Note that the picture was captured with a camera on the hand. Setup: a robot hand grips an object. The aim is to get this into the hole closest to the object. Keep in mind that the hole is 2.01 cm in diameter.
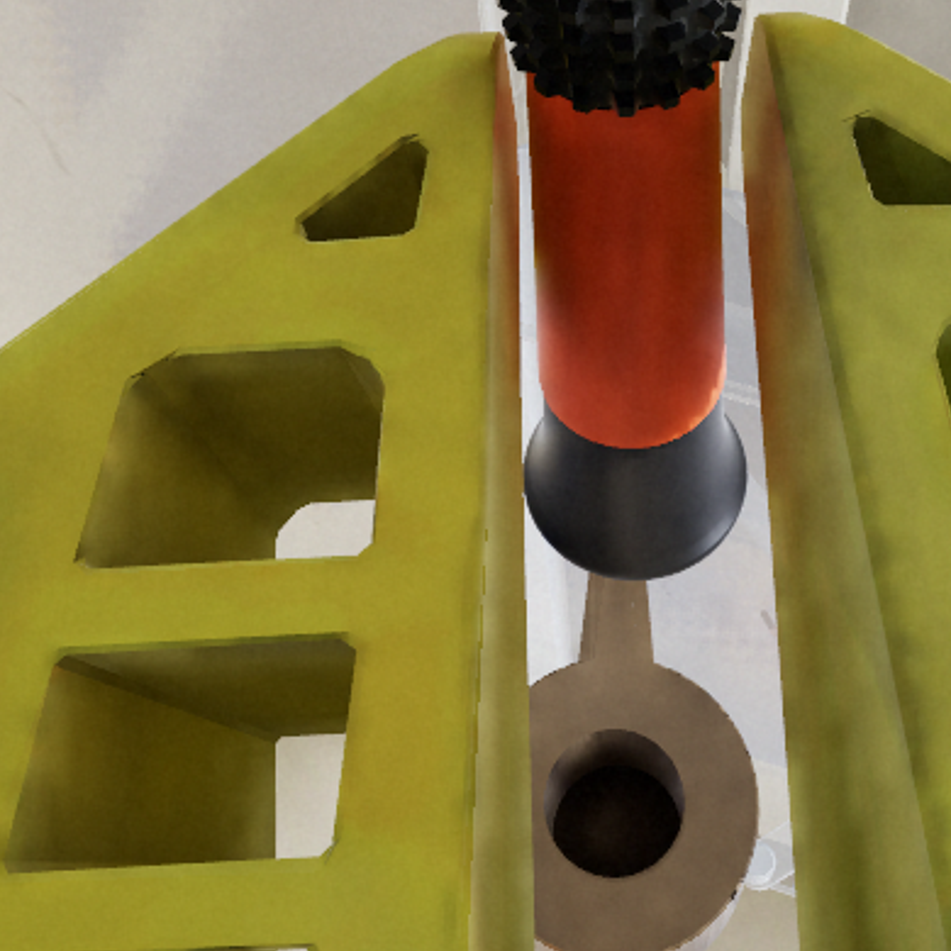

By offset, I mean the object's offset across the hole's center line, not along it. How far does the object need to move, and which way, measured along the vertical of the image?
1.8 mm toward the top
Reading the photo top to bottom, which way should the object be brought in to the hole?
Toward the top
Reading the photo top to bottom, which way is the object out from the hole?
Toward the bottom
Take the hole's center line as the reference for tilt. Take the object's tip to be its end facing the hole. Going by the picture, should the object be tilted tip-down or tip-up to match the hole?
tip-up
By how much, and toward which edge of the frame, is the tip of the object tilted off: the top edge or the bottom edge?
4° toward the bottom edge
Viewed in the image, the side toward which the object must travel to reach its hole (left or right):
Left
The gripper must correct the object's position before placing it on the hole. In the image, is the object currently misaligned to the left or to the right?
To the right
